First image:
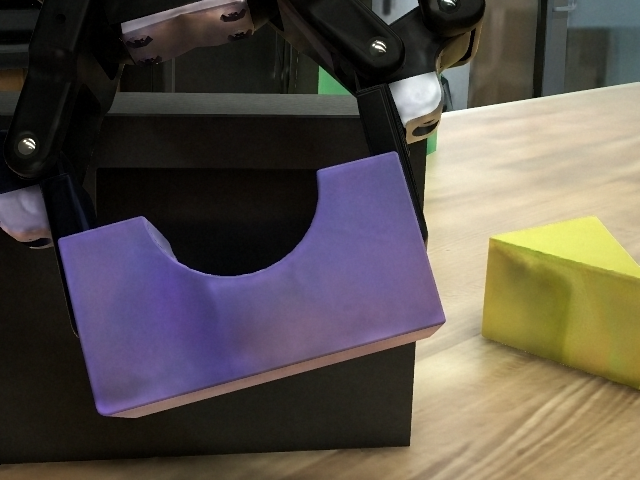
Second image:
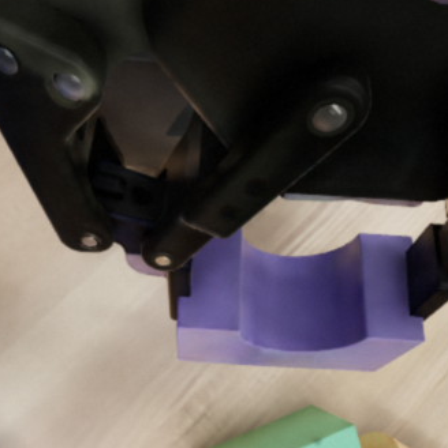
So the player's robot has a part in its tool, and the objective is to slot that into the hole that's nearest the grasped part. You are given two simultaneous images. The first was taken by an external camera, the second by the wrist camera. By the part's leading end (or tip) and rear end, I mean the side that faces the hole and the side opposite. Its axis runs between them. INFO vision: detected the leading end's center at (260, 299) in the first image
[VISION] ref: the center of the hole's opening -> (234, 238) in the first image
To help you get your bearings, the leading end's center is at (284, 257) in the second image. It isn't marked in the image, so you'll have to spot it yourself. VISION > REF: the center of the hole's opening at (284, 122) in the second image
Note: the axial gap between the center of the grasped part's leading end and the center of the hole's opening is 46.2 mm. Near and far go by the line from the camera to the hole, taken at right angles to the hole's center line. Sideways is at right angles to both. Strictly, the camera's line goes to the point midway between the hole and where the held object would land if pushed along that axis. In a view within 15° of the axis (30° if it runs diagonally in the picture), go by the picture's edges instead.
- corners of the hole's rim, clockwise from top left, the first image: (94, 167), (372, 167), (365, 304), (96, 310)
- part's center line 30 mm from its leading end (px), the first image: (249, 285)
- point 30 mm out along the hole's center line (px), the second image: (285, 210)
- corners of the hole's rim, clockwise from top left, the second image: (194, 90), (421, 107), (347, 144), (164, 135)
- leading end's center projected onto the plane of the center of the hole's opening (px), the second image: (284, 125)
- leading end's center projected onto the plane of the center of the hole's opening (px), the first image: (239, 250)
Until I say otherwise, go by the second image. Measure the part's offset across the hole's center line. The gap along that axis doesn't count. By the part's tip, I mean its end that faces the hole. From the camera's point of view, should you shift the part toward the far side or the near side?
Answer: The near side
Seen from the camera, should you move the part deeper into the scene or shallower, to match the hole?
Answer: Shallower
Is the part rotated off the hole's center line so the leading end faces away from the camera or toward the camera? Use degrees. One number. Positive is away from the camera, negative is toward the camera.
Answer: 26.1
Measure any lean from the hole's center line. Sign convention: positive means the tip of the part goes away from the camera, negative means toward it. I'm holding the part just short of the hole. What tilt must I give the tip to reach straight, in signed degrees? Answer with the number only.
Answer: -26.1
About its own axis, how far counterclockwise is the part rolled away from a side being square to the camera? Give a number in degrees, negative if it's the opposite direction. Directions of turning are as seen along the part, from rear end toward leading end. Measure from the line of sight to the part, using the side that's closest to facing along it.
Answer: -11.9
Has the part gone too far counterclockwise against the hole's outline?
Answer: Yes
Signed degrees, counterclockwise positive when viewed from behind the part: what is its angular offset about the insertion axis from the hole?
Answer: +15.3
